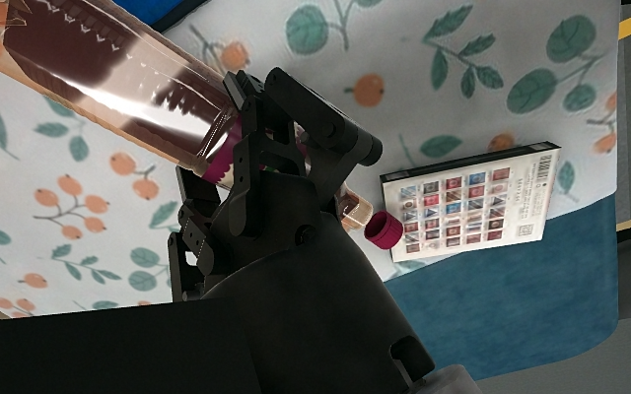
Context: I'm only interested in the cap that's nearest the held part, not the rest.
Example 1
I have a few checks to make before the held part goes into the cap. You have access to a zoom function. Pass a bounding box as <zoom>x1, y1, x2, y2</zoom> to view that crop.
<zoom>320, 200, 420, 300</zoom>
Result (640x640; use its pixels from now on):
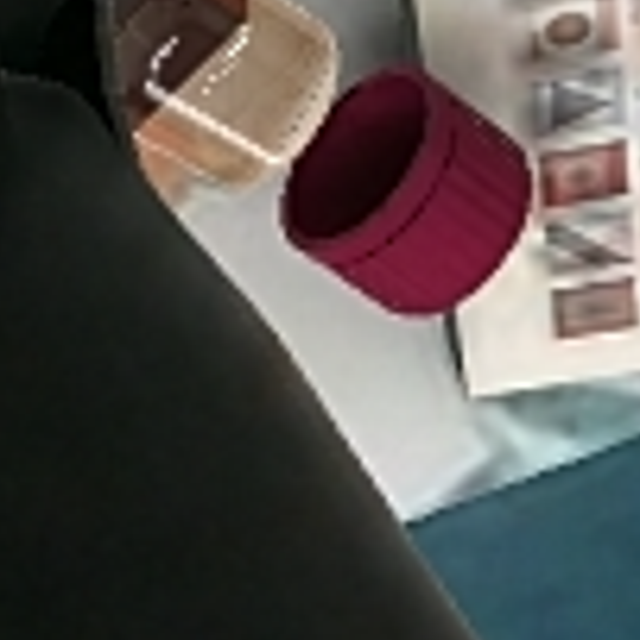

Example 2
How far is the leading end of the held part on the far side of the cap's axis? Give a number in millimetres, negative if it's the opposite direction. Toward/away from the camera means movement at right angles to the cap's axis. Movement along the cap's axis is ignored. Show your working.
Leading end at [267, 101], cap at [356, 157]
Gap along the axis ≈ 20.4 mm
Pushed straight in, it lands at [381, 179]
Its miss has a component of 32.4 px to the near side
Scale that way ≈ 3.73 px/mm
Offset = 32.4 / 3.73 = 8.7 mm
=> -8.7

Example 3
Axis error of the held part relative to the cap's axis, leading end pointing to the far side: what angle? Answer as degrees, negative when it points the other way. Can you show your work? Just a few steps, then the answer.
If it were straight, the held part would be seen about 64° from end-on
It's seen about 56° from end-on
Its back end leans 64 - 56 = 8° to the near side, so its leading end points to the far side
=> 8

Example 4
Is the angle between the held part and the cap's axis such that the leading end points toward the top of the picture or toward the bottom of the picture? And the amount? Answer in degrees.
4 degrees up

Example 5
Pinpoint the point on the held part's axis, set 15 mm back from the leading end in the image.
[182, 52]

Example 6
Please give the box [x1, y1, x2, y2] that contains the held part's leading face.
[201, 15, 337, 189]

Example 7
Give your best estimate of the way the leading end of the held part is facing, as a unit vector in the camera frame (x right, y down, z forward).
[0.79, 0.45, 0.41]

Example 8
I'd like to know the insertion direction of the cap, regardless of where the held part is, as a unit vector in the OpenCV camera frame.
[0.80, 0.54, 0.28]

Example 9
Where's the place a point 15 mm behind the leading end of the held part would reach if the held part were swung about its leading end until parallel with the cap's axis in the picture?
[179, 41]
